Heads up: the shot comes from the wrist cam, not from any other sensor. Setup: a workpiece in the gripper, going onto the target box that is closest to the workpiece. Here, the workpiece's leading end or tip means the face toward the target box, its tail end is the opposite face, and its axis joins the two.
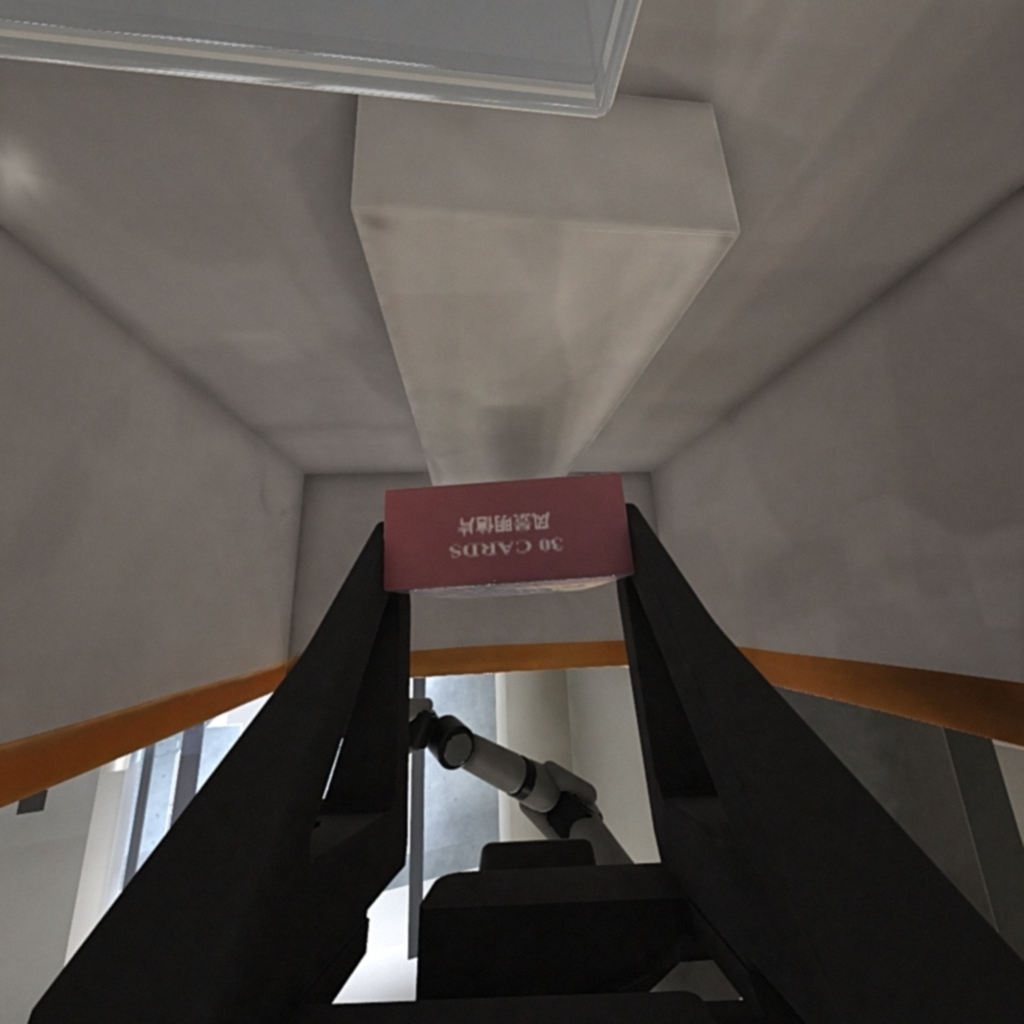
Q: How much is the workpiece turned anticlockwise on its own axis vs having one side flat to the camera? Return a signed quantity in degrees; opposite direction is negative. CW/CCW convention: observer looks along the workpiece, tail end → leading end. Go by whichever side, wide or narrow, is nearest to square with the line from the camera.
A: 2

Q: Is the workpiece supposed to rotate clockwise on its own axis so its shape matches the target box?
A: Yes

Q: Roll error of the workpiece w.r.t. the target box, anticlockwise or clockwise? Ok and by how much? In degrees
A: Anticlockwise, 8°

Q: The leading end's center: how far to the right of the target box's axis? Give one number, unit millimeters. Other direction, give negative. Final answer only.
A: -0.5

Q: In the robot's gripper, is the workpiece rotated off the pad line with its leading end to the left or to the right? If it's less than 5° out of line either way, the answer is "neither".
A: neither

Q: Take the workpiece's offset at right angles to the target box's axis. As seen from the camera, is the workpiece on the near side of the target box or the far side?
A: far

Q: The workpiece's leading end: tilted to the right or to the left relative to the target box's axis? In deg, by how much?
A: Left, 1°
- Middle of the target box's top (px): (508, 441)
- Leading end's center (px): (509, 518)
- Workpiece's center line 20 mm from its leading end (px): (513, 581)
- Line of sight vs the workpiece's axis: 77°
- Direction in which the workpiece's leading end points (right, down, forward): [-0.06, -0.97, 0.24]
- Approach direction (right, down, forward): [-0.04, -0.97, 0.24]
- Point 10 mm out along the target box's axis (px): (509, 471)
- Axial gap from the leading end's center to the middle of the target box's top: 22.8 mm
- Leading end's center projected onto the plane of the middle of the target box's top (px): (507, 453)
